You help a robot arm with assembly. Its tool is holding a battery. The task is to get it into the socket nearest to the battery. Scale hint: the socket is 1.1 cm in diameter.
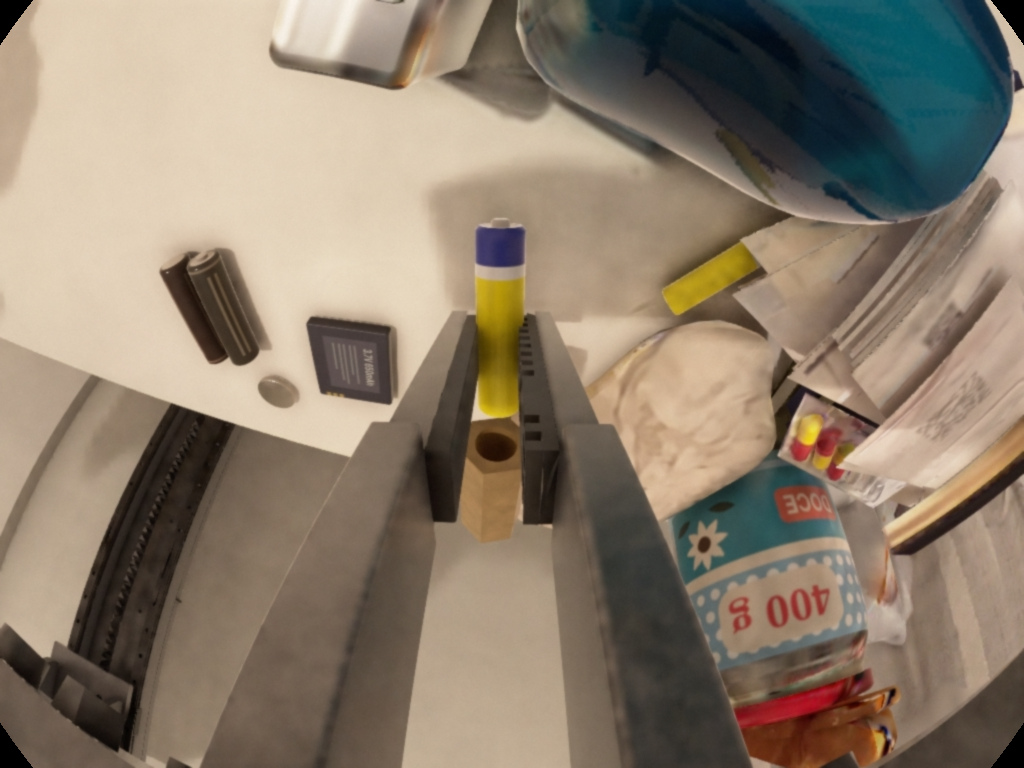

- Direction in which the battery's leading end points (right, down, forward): [-0.01, 0.87, 0.49]
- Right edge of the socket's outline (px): [517, 445]
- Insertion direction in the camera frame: [-0.07, 0.69, 0.72]
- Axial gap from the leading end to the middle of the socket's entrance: 12 mm
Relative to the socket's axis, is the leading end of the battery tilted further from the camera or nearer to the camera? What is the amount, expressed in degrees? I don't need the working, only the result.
Nearer, 16.7°
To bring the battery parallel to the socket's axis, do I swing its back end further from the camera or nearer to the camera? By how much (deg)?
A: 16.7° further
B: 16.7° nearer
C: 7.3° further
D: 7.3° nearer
B
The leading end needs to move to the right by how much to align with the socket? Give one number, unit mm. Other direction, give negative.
0
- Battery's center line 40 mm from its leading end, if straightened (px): [512, 260]
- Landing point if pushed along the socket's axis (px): [497, 437]
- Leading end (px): [499, 408]
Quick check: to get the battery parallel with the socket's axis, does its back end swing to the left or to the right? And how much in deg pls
Right, 3.9°
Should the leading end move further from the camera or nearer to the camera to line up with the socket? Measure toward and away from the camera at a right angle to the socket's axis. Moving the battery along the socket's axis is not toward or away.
Nearer
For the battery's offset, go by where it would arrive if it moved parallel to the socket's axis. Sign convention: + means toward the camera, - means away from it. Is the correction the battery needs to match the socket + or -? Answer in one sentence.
The correction is +.
